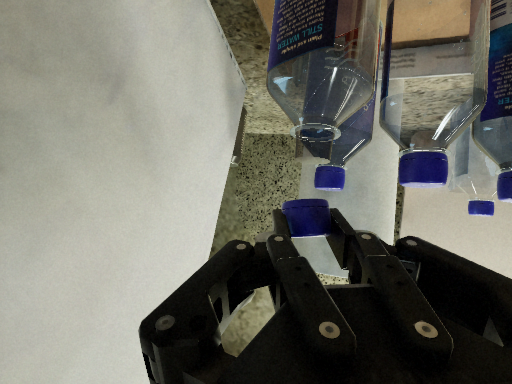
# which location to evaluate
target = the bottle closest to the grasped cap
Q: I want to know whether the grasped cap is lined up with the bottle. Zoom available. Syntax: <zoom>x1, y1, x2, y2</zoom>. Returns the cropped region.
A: <zoom>250, 120, 390, 260</zoom>
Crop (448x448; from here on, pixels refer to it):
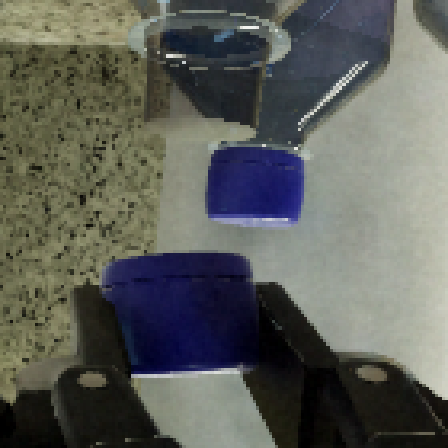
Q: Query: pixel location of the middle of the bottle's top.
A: [199, 130]
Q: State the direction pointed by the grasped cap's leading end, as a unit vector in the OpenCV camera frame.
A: [-0.04, -0.98, 0.19]
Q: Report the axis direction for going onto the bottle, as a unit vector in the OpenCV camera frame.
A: [0.11, -0.99, 0.09]
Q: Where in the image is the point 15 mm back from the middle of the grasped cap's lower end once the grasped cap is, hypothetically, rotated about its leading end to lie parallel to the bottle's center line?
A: [166, 338]
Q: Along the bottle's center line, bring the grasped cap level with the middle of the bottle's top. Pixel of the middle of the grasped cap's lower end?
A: [187, 125]
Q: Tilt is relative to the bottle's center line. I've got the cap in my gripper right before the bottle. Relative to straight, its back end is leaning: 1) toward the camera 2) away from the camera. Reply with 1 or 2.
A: 1
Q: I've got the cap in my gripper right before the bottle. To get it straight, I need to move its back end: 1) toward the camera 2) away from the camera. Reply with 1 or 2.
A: 2
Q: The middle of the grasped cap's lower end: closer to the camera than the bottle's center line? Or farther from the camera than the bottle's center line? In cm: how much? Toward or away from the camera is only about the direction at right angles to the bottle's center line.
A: Unclear from this view: somewhere between 1.4 cm closer and 0.2 cm closer. A closer look or another angle would help.
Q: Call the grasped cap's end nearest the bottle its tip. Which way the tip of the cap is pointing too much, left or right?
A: It points too much to the left.
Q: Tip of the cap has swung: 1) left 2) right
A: 1
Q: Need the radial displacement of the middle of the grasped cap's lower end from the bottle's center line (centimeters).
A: 0.4
